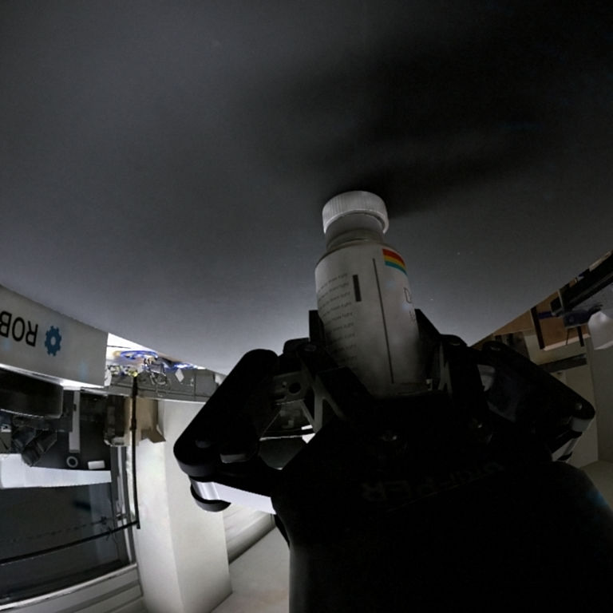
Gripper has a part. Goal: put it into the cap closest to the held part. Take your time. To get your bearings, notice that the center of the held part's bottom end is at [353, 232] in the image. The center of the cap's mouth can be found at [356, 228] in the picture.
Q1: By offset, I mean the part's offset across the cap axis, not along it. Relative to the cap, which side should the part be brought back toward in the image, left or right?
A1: Right
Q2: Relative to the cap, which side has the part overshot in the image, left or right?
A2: Left
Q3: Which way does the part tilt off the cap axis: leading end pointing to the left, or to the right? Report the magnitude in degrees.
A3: Left, 1.1 degrees
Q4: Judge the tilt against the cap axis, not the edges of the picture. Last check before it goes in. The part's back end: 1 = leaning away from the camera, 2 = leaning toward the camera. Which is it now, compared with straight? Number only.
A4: 2
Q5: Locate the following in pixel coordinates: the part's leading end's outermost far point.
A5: [356, 248]
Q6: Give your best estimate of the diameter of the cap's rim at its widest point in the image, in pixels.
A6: 57 px
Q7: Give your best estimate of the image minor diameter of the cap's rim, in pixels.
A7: 31 px
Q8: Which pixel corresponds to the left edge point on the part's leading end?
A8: [325, 237]
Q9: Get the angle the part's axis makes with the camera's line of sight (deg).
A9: 52.8 degrees
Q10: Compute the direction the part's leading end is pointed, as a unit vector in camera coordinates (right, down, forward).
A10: [-0.05, -0.91, 0.42]
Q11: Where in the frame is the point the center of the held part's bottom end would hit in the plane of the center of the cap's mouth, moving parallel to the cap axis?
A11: [353, 229]
